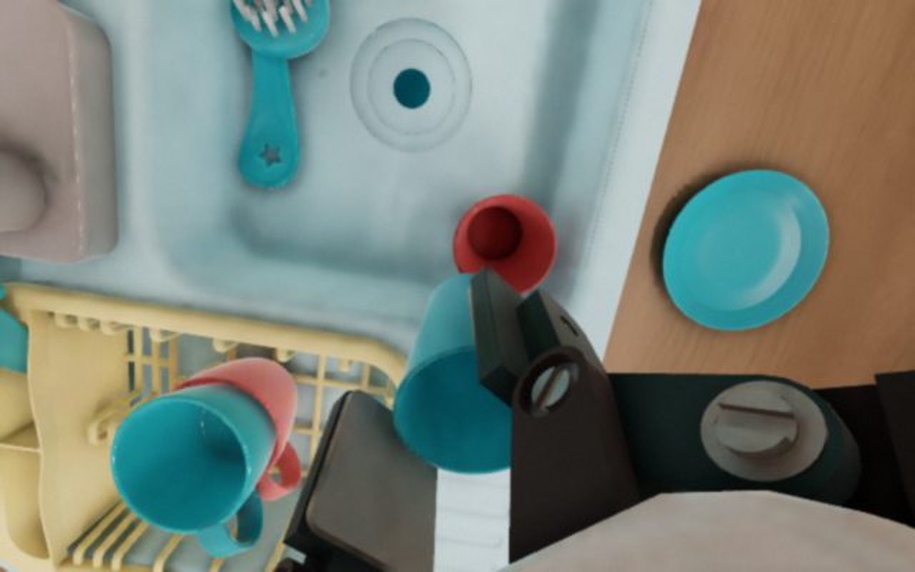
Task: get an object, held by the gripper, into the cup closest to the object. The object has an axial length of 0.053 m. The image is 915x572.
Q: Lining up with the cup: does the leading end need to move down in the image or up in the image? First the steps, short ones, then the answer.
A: Leading end at (469, 311), cup at (504, 247)
Gap along the axis ≈ 18.2 mm
Pushed straight in, it lands at (468, 297)
Its miss has a component of 50.1 px down in the image
Scale that way ≈ 2.41 px/mm
Offset = 50.1 / 2.41 = 20.8 mm
Final answer: up

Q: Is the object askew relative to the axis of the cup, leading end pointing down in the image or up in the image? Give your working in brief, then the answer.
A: Leading end at (469, 311)
50 mm back along its center line: (476, 407)
If it were straight, that would be at (473, 372)
The difference has a component of 37.3 px down in the image
At about 3.62 px/mm, that's 37.3 / 3.62 = 10.3 mm
Its back end leans asin(10.3 / 50) = 12° that way, so its leading end points up in the image
Final answer: up
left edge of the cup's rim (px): (455, 247)
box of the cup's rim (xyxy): [455, 198, 553, 295]
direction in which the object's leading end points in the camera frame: [0.00, -0.43, 0.90]
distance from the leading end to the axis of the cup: 25.3 mm
